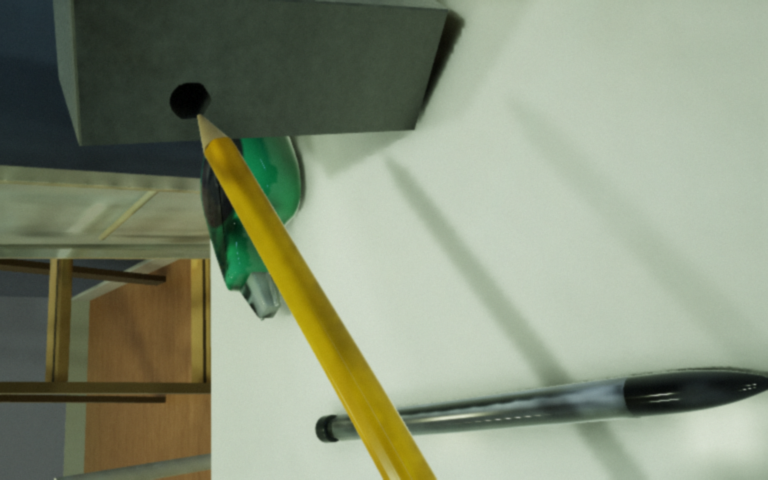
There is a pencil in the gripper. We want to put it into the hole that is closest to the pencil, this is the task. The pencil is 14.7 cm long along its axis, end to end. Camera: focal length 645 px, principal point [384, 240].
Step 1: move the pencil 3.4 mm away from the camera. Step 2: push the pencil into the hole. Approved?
No. Swing the pencil's rear end 6° towards the camera, pivoting on its leading end. Then make that move, and slide it straight in.
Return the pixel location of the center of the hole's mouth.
[190, 101]
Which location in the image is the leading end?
[199, 115]
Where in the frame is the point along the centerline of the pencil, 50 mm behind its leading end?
[284, 262]
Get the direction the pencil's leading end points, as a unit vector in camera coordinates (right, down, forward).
[-0.49, -0.67, 0.57]
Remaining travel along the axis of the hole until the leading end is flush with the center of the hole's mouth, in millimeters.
12.7 mm
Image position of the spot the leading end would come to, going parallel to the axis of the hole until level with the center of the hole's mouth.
[184, 90]
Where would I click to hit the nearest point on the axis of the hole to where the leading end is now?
[204, 126]
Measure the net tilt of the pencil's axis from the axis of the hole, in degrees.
6°
